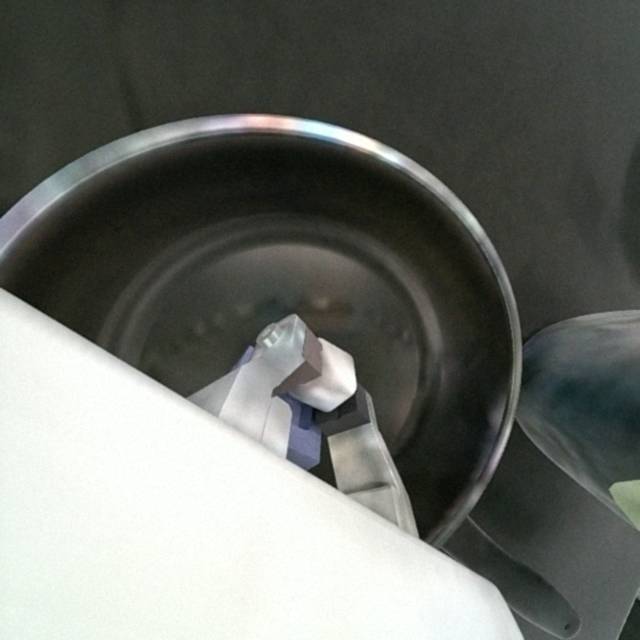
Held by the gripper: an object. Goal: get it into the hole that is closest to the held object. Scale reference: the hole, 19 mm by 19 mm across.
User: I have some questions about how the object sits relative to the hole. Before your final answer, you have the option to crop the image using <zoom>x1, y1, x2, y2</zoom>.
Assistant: <zoom>230, 340, 350, 460</zoom>
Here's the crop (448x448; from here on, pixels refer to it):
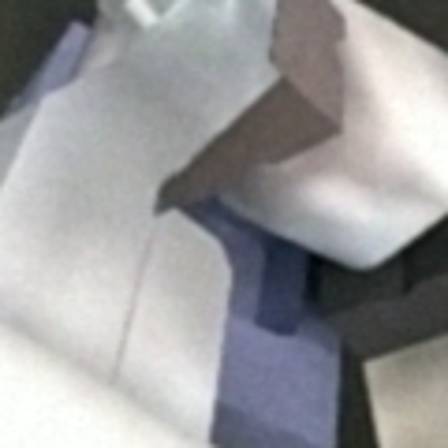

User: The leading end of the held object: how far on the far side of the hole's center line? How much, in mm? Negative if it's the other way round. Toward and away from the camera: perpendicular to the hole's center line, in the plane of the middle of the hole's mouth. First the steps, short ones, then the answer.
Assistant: Leading end at x=293, y=175, hole at x=238, y=232
Gap along the axis ≈ 13.4 mm
Pushed straight in, it lands at x=225, y=239
Its miss has a component of 15.0 px closer to the camera
Scale that way ≈ 6.88 px/mm
Offset = 15.0 / 6.88 = 2.2 mm
=> -2.2

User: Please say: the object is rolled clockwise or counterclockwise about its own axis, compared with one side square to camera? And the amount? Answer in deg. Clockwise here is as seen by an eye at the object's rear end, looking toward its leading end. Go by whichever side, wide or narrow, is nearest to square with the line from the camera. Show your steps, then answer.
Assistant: Across its leading end, its midline runs from x=220, y=140 to x=361, y=208
Square to the camera, that would run from x=238, y=109 to x=349, y=244
So it's rolled about 33° counterclockwise
=> counterclockwise, 33 degrees

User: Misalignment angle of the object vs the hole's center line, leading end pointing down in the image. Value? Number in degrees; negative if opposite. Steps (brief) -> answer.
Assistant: Leading end at x=293, y=175
10 mm back along its center line: x=349, y=123
If it were straight, that would be at x=350, y=121
The difference has a component of 1.5 px down in the image
At about 10.38 px/mm, that's 1.5 / 10.38 = 0.1 mm
Its rear end leans asin(0.1 / 10) = 1° that way, so its leading end points up in the image
=> -1

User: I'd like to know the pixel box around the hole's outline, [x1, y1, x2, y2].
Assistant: [143, 132, 313, 345]

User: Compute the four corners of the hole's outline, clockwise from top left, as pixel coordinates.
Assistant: x=185, y=132, x=313, y=200, x=298, y=345, x=143, y=272

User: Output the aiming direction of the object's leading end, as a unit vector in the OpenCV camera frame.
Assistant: [-0.58, 0.66, 0.48]
